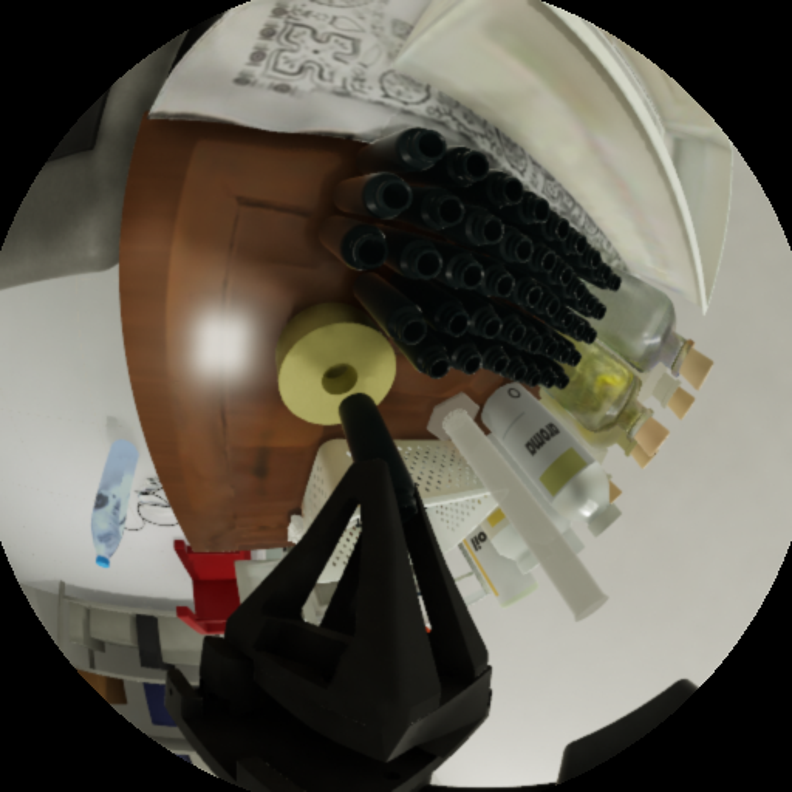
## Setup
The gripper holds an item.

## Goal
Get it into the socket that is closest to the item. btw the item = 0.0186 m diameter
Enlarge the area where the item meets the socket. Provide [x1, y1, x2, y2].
[250, 310, 420, 480]
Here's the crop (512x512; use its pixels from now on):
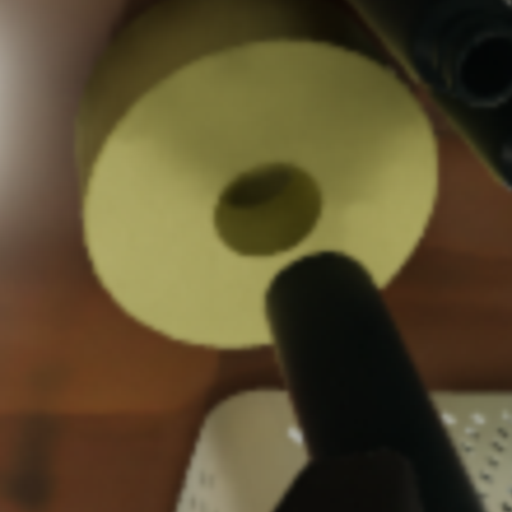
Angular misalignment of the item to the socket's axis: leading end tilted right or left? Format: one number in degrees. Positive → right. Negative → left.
2
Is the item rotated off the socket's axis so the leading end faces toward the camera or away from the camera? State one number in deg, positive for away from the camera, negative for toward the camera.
6
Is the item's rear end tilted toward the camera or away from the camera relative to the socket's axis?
toward
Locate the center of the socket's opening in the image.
(268, 211)
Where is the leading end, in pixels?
(318, 297)
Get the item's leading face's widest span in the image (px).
114 px
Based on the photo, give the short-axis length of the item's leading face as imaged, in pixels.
90 px
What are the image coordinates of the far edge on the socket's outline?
(286, 251)
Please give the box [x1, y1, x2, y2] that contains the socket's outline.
[213, 163, 323, 257]
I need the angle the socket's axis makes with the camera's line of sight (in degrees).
37°
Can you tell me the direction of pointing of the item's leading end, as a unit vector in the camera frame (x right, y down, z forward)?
[-0.33, -0.54, 0.77]
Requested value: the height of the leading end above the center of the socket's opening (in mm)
26.7 mm
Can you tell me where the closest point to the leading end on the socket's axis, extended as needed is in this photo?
(307, 303)
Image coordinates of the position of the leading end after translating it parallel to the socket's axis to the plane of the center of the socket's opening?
(278, 206)
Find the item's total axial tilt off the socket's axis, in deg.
6°
